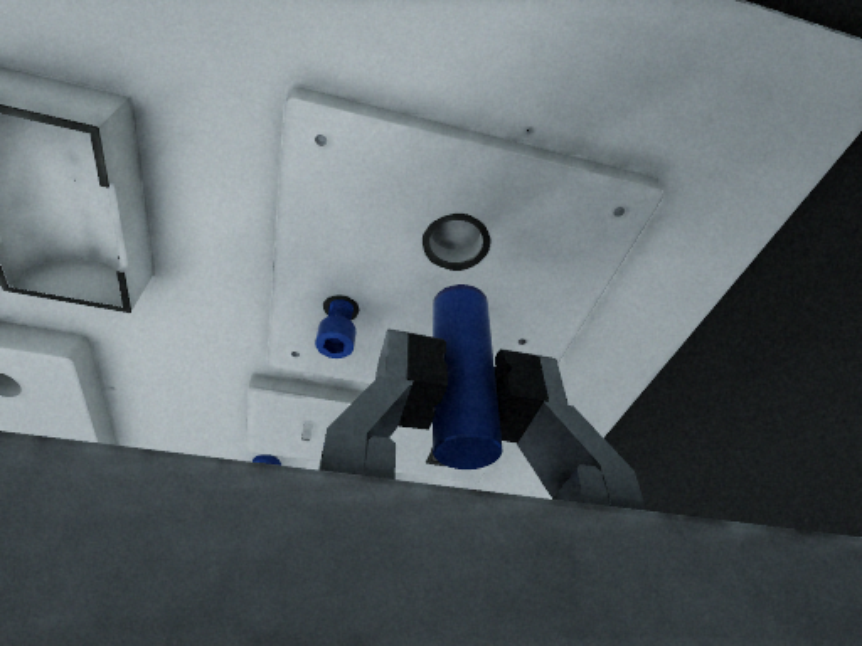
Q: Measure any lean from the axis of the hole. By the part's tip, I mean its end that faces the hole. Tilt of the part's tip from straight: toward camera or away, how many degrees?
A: Toward, 3°
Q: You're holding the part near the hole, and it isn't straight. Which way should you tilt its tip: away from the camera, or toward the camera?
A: away
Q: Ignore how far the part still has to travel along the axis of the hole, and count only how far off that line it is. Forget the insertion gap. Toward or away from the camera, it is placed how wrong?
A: Too far away from the camera
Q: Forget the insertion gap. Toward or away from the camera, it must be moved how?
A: Toward the camera
